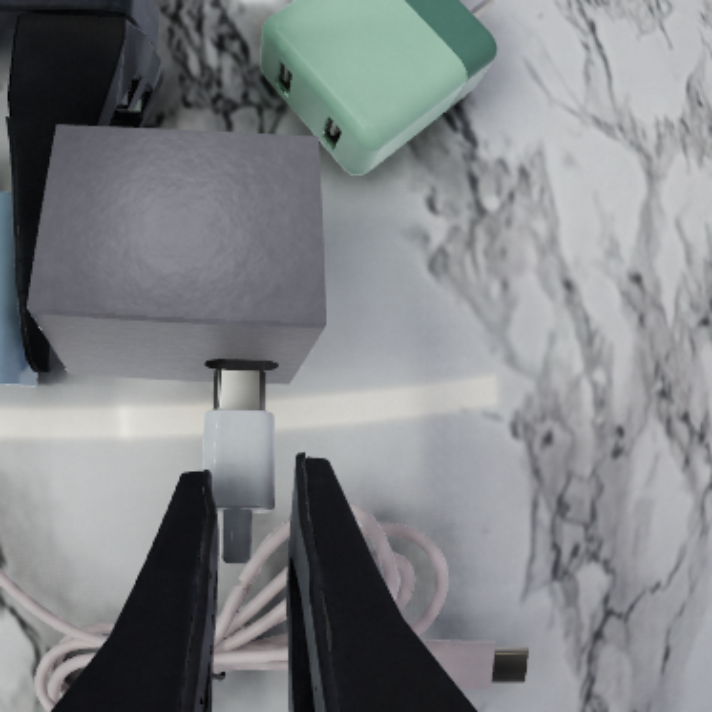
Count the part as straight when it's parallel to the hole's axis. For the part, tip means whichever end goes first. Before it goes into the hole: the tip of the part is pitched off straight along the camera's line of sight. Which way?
Away from the lens
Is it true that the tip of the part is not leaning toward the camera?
Yes
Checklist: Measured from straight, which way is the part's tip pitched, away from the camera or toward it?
The tip is pitched 6° away from the camera.
